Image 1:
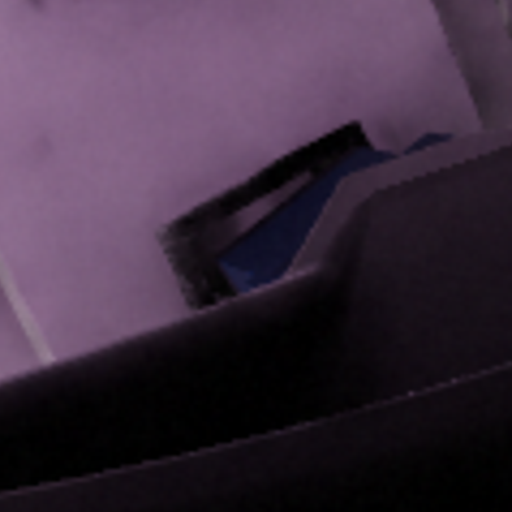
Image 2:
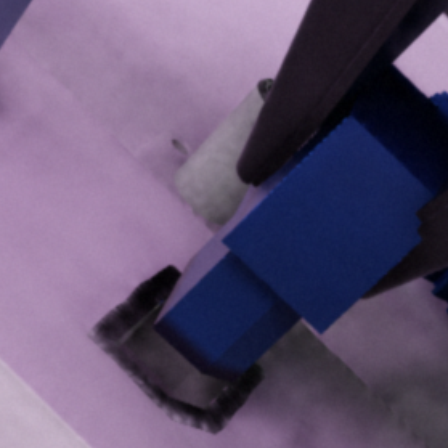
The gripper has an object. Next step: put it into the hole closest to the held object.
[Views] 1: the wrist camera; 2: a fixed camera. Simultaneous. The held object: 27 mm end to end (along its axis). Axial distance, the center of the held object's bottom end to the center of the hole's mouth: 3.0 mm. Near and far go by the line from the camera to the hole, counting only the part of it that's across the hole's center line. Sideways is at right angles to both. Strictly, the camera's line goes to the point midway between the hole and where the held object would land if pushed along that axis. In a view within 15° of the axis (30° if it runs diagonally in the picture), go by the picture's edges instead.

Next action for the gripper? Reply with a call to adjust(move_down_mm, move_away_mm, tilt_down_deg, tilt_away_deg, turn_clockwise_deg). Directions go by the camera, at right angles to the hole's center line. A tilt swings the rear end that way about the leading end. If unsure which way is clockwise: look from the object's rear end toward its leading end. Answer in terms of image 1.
adjust(0.5, -0.1, 0, -2, 0)
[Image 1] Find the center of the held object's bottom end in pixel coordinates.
(308,238)
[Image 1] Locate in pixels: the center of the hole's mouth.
(290,238)
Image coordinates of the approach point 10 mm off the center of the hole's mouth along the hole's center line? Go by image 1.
(341,256)
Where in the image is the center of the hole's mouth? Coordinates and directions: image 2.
(187,350)
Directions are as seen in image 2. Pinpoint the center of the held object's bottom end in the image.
(207,325)
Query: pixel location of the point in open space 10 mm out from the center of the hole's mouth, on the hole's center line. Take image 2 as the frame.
(257,278)
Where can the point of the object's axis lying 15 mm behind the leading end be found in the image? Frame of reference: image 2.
(320,216)
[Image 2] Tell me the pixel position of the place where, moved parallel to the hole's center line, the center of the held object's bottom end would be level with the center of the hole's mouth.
(186,346)
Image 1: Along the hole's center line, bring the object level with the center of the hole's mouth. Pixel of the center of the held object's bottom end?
(293,233)
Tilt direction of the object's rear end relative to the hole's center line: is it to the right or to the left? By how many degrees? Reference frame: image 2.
1 deg right
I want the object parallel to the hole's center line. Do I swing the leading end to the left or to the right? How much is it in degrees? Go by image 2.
1 deg right
